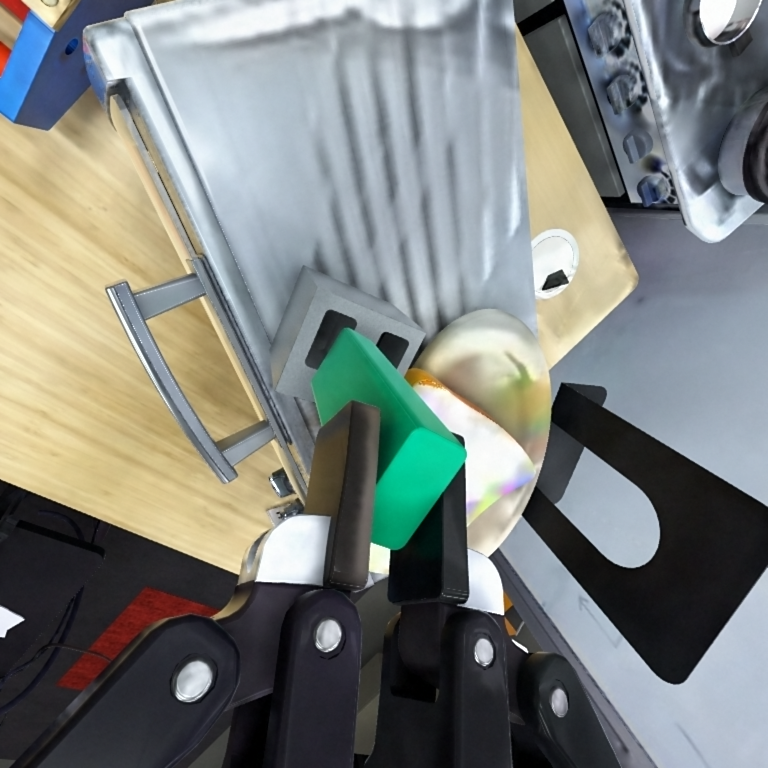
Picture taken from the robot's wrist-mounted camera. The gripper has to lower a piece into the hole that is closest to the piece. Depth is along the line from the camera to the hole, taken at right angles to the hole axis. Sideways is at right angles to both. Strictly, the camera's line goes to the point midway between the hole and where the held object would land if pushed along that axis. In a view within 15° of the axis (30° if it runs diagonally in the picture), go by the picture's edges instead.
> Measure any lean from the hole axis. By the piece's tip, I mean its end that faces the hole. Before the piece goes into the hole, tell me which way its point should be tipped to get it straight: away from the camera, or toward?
Toward

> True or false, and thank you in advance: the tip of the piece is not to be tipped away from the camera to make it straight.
True

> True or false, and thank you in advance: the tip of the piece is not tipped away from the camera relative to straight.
False

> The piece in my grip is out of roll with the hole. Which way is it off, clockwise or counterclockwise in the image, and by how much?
Clockwise, by 8°.

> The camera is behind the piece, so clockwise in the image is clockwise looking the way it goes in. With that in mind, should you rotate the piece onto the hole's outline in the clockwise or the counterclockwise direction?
Rotate it in the counterclockwise direction.
